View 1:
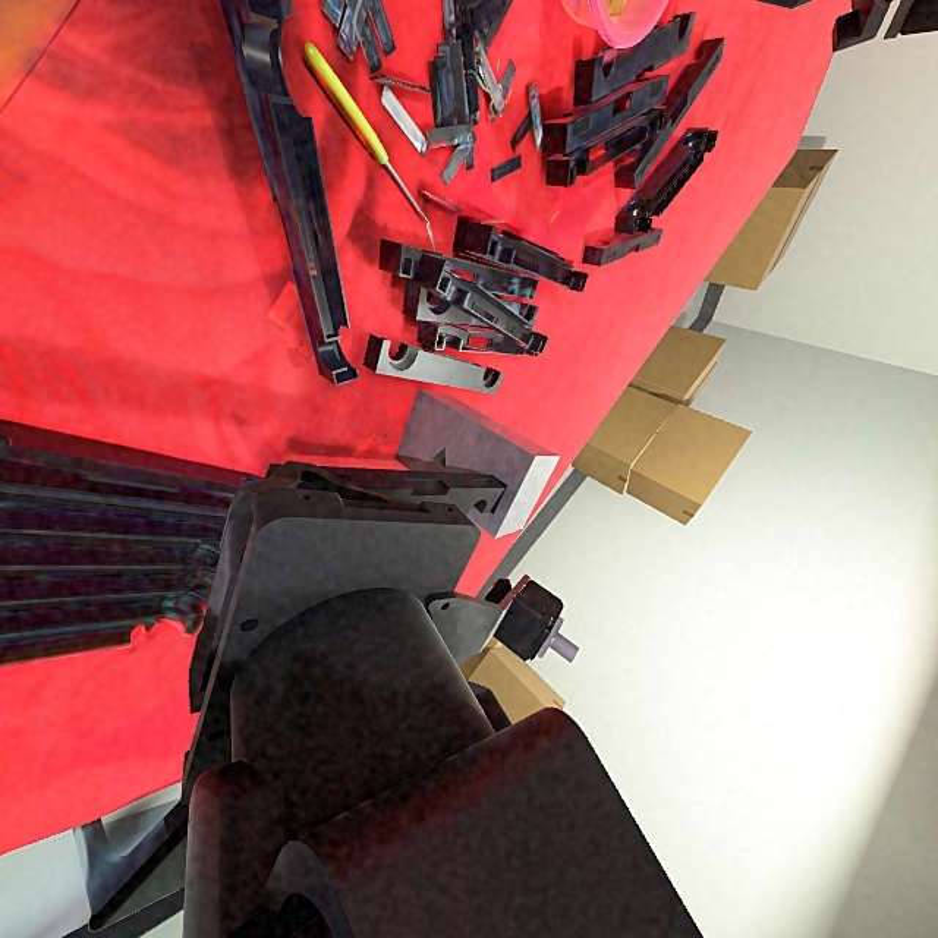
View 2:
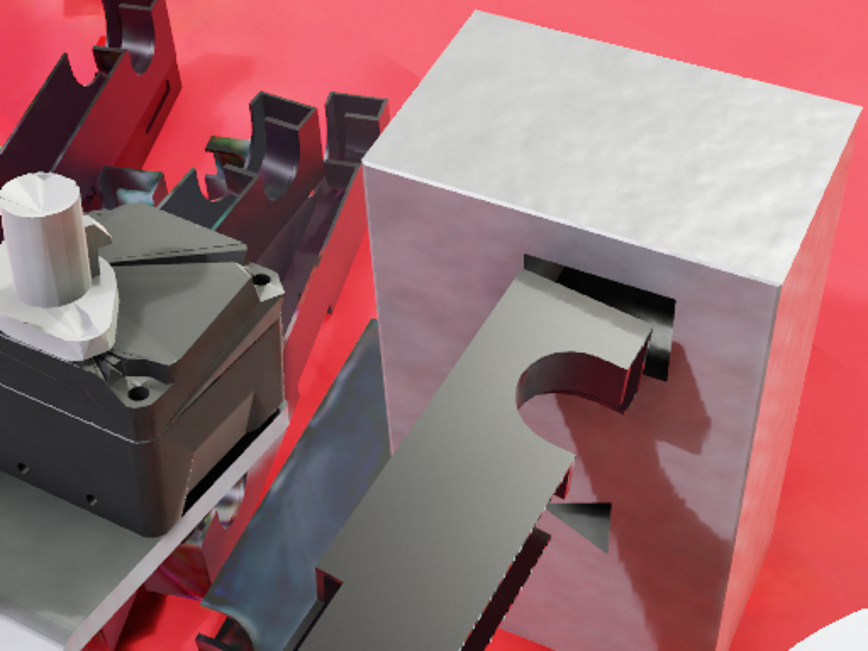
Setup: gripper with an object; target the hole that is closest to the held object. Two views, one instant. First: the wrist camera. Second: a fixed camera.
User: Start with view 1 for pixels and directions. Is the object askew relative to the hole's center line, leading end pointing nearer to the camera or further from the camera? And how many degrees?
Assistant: 1° further
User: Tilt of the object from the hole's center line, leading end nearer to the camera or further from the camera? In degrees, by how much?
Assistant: 1° further
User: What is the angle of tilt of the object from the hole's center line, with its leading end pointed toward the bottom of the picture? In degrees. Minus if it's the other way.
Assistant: 4
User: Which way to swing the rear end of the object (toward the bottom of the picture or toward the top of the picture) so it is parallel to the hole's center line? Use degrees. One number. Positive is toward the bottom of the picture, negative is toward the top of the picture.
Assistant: 4
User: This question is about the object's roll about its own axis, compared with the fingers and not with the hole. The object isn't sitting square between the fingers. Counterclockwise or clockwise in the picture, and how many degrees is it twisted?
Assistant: Clockwise, 6°
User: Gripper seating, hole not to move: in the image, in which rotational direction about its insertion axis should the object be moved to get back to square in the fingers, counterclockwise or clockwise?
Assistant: Counterclockwise
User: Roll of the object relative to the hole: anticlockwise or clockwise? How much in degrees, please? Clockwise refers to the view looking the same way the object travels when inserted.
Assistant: 6° clockwise
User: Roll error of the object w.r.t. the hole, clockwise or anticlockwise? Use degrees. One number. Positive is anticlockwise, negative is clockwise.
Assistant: -6
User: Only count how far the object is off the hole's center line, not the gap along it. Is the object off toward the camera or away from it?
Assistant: toward
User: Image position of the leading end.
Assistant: (489, 493)
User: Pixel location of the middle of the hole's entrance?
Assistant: (490, 493)
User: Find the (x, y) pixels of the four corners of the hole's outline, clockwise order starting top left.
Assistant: (487, 471), (507, 485), (493, 514), (474, 500)
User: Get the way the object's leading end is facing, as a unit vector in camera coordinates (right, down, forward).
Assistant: [0.59, 0.04, 0.80]
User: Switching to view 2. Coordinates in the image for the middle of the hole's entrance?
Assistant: (596, 318)
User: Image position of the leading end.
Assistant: (581, 329)
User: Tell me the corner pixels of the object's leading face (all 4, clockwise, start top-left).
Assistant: (522, 268), (653, 325), (638, 389), (514, 333)
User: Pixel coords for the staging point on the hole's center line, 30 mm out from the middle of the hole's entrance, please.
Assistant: (538, 422)
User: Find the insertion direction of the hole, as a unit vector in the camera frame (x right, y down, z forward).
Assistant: [0.43, -0.68, 0.60]
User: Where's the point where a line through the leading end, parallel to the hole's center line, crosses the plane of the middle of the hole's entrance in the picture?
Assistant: (591, 312)
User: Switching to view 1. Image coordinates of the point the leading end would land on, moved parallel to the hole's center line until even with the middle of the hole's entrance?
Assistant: (492, 492)
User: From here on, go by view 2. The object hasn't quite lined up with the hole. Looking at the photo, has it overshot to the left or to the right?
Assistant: It has overshot to the left.
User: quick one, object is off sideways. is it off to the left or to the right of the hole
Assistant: to the left
